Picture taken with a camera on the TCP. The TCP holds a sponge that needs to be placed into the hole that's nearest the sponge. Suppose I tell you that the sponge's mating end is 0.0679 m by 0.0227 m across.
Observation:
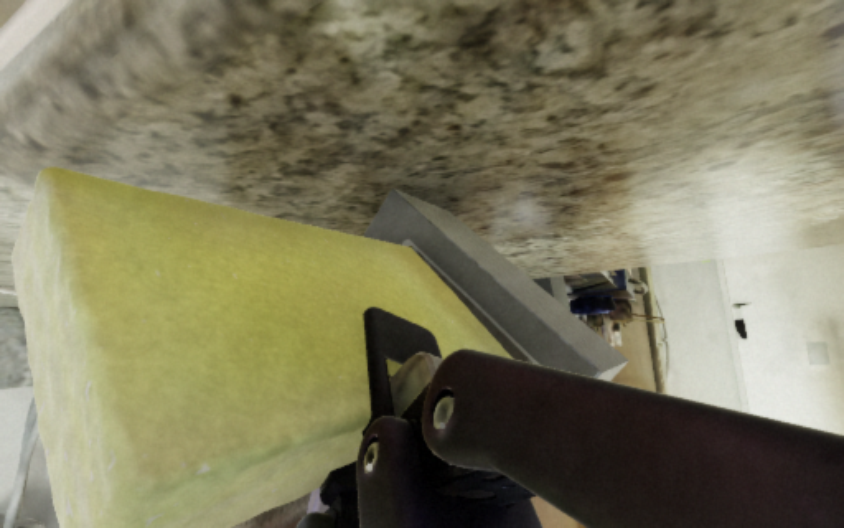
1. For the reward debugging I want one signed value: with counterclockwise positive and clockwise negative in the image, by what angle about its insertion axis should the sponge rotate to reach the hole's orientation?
3.5°

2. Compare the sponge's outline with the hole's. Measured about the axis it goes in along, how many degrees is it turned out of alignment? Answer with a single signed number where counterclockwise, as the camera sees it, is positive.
-3.5 degrees

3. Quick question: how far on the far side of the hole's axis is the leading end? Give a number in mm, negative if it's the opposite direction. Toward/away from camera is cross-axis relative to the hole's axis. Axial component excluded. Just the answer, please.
-0.5

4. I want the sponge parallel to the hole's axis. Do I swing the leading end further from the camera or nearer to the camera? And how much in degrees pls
nearer, 0.9 deg

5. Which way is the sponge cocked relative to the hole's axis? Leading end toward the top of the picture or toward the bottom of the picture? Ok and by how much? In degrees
up, 1.0 deg
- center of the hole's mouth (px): (447, 323)
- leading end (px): (446, 322)
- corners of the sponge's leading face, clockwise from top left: (413, 246), (527, 370), (486, 412), (383, 285)
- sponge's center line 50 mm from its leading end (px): (355, 326)
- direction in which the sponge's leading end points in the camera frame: [0.56, 0.10, 0.82]
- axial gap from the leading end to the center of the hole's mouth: 1.2 mm
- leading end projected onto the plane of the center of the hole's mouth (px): (448, 322)
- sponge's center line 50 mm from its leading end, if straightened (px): (353, 323)
